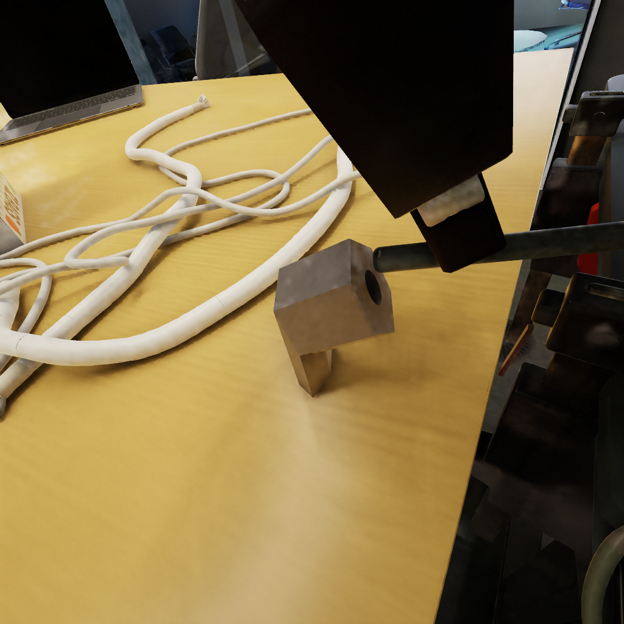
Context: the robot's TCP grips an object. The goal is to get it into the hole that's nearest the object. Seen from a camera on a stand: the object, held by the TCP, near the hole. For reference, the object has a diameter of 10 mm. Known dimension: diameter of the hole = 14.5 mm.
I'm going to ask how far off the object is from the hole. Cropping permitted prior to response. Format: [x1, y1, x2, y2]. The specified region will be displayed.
[330, 210, 460, 340]
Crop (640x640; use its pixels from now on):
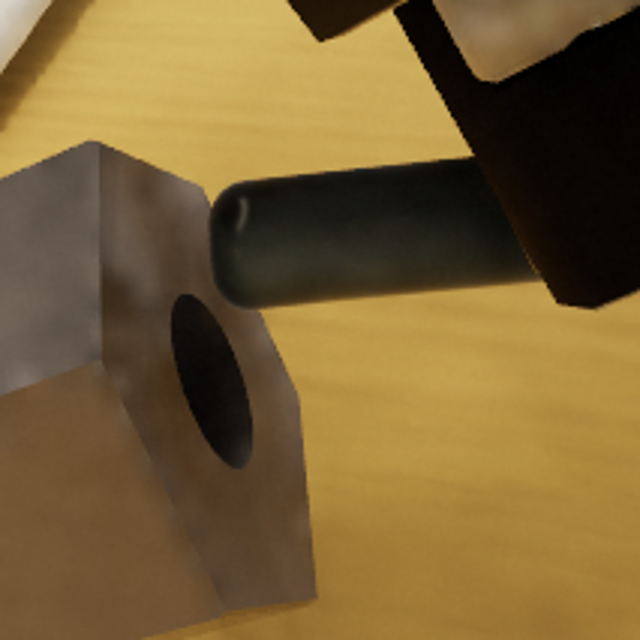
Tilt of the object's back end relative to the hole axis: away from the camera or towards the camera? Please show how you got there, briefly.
If it were straight, the object would be seen about 72° from end-on
It's seen about 93° from end-on
Its back end leans 93 - 72 = 21° away from the camera, so its leading end points towards the camera
Answer: away
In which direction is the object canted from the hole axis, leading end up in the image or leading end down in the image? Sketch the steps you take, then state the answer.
Leading end at (211, 249)
20 mm back along its center line: (477, 222)
If it were straight, that would be at (464, 151)
The difference has a component of 69.4 px down in the image
At about 13.56 px/mm, that's 69.4 / 13.56 = 5.1 mm
Its back end leans asin(5.1 / 20) = 15° that way, so its leading end points up in the image
Answer: up
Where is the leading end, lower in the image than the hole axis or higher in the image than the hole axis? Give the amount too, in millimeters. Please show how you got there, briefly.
Leading end at (211, 249), hole at (213, 380)
Gap along the axis ≈ 3.5 mm
Pushed straight in, it lands at (170, 264)
Its miss has a component of 123.5 px up in the image
Scale that way ≈ 12.71 px/mm
Offset = 123.5 / 12.71 = 9.7 mm
Answer: 9.7 mm higher
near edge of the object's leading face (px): (214, 251)
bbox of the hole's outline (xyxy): [171, 293, 253, 468]
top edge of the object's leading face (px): (206, 189)
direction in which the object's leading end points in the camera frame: [-0.99, 0.08, 0.13]
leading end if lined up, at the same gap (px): (254, 366)
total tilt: 26 degrees
